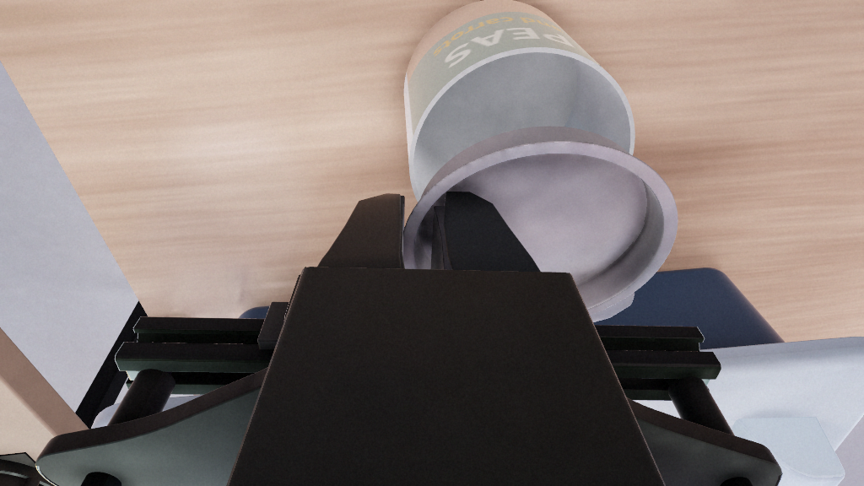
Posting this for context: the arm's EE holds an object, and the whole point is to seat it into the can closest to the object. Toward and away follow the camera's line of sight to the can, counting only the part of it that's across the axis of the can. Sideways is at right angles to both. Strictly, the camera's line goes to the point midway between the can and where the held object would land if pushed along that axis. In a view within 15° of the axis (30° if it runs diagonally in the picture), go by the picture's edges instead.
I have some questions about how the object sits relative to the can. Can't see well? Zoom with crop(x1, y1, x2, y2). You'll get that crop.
crop(290, 30, 690, 430)
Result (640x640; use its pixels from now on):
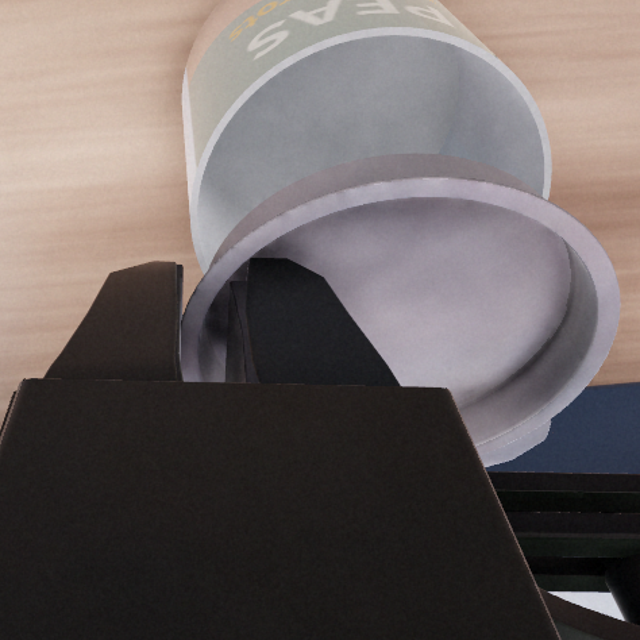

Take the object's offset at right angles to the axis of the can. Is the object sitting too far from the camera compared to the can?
Yes

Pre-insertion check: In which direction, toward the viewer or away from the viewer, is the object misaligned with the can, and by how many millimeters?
Away from the viewer, 6.8 mm

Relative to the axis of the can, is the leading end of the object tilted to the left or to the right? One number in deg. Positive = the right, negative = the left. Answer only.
7

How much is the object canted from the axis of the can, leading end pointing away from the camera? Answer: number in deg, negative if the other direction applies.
-8

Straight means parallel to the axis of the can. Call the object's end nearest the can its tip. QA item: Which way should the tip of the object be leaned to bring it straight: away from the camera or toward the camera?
The tip should be leaned 8° away from the camera.

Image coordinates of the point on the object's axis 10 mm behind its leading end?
[392, 353]

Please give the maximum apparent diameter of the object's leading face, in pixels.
377 px

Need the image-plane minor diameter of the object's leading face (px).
260 px

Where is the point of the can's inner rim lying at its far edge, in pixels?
[421, 336]

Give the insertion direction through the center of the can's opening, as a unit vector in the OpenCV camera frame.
[-0.07, -0.60, 0.80]

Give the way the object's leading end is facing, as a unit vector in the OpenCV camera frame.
[-0.01, -0.73, 0.68]

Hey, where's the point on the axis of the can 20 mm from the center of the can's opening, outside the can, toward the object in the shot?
[398, 274]

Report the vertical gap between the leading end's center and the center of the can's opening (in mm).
17.7 mm

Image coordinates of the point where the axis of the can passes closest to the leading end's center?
[394, 266]

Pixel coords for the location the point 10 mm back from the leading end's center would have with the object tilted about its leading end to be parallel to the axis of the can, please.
[397, 345]

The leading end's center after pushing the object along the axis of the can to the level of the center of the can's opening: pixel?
[361, 252]
